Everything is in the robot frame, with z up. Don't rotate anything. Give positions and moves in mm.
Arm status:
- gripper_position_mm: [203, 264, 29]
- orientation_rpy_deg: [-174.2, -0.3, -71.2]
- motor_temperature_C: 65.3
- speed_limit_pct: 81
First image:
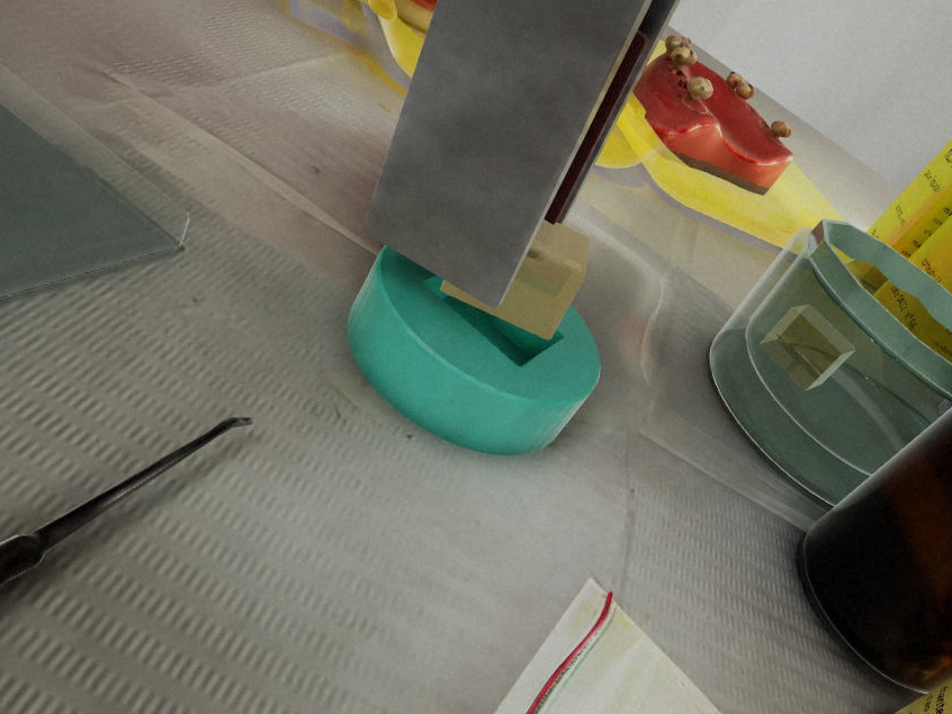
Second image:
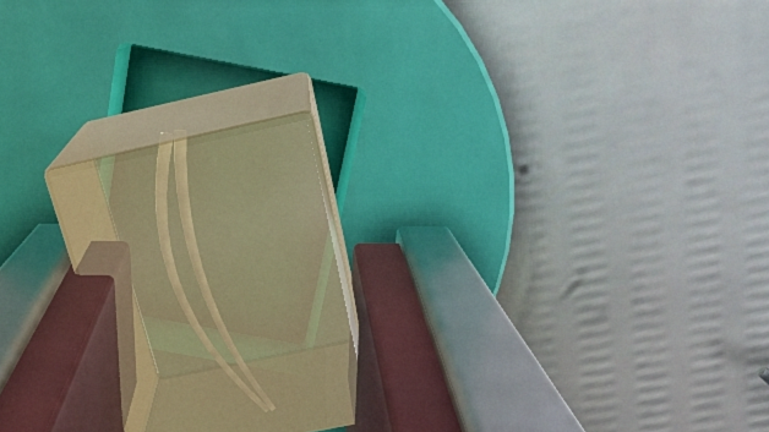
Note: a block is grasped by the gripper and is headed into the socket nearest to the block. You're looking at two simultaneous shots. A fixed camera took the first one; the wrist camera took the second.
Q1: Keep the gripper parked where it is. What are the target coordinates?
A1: [203, 264, 29]

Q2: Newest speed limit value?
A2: 81%

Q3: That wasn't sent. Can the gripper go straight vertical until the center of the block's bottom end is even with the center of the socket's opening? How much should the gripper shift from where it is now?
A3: [0, 0, -4]
